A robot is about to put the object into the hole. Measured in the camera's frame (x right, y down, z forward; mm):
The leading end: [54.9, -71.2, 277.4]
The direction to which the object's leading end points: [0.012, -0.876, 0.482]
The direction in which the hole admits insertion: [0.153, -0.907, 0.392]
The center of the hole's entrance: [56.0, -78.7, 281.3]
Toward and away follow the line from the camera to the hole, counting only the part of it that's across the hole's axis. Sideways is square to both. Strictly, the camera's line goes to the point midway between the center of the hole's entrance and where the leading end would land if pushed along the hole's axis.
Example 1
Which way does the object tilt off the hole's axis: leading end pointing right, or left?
Left
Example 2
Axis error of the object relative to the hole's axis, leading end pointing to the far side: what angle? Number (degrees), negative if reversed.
4.5
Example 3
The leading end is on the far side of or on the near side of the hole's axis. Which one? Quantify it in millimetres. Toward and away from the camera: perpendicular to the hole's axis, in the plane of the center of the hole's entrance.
0.5 mm to the near side
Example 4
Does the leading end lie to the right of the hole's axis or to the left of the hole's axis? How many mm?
0.3 mm right
